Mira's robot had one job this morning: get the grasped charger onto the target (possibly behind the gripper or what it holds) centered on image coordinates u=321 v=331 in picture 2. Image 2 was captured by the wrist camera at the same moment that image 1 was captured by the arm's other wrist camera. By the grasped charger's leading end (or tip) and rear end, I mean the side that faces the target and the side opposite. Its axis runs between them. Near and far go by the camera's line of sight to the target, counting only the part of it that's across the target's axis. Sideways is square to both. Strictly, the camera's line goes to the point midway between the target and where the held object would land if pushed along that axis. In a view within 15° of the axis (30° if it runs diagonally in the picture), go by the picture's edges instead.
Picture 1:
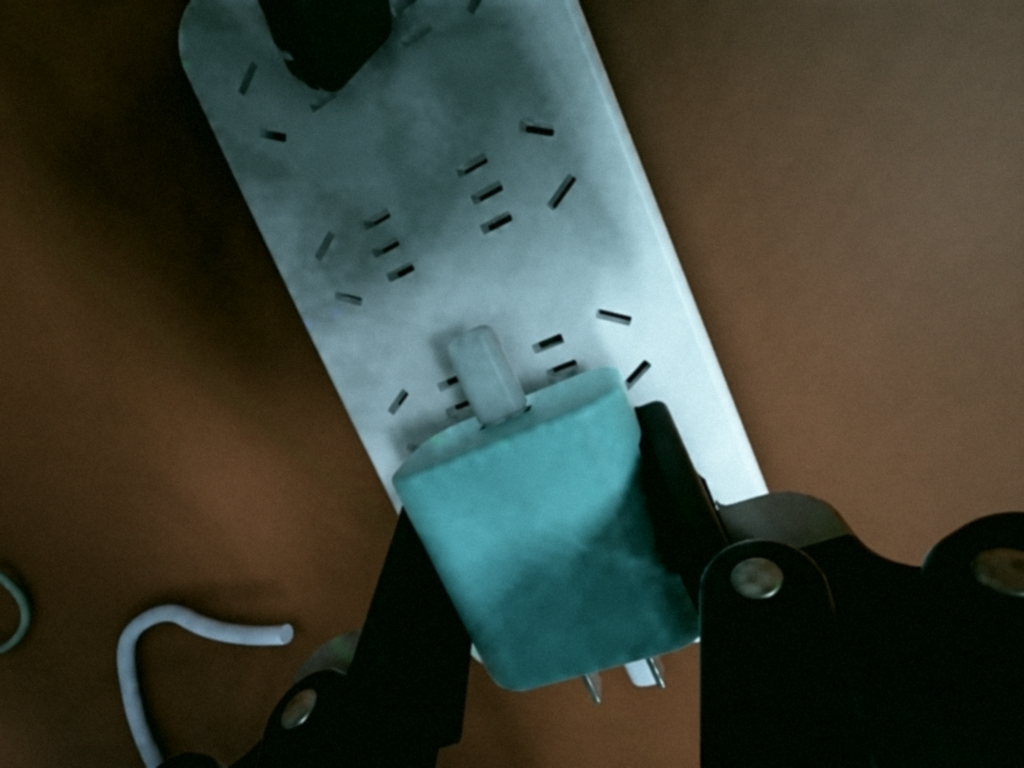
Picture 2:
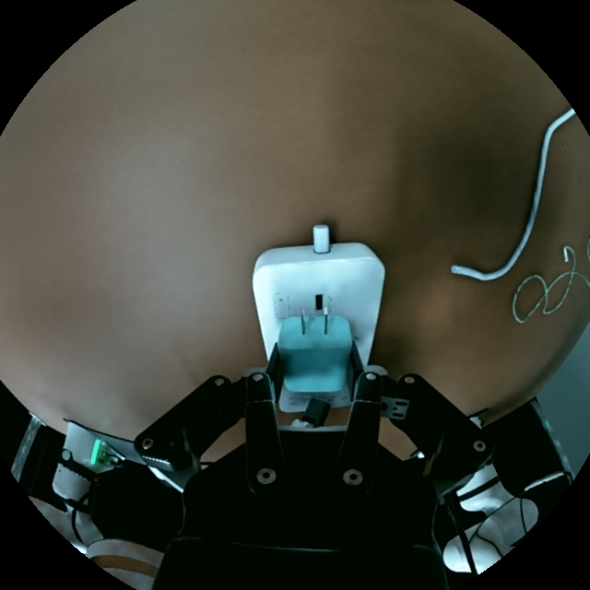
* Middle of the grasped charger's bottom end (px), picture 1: (559, 489)
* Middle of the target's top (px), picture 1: (538, 459)
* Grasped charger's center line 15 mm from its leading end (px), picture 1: (553, 522)
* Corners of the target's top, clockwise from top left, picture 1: (292, 313), (625, 136), (816, 625), (479, 682)
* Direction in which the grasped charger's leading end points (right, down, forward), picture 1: [0.16, -0.22, 0.96]
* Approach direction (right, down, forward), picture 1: [0.27, -0.27, 0.92]
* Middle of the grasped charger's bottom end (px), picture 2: (315, 339)
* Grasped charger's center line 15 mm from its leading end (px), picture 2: (315, 356)
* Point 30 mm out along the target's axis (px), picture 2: (328, 362)
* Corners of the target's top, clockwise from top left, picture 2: (249, 269), (387, 258), (367, 369), (272, 380)
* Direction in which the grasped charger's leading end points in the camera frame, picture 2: [0.06, -0.55, 0.83]
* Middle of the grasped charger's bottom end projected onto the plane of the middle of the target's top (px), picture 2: (313, 328)
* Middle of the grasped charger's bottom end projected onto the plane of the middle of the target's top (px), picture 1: (569, 465)

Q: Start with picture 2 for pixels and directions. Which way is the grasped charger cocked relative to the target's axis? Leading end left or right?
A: Right

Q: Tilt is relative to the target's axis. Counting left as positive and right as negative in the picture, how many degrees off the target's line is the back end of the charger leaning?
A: 7°

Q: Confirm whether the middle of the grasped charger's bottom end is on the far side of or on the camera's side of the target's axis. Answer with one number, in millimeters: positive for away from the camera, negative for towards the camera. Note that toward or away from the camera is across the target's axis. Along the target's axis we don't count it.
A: -4.6

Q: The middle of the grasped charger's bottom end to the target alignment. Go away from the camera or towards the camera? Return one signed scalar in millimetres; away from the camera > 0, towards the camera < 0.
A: 4.6

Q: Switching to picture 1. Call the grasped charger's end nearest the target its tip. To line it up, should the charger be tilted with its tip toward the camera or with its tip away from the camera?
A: Tilt it 5° with its tip toward the camera.

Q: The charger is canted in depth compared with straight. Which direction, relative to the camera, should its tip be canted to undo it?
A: Toward the camera
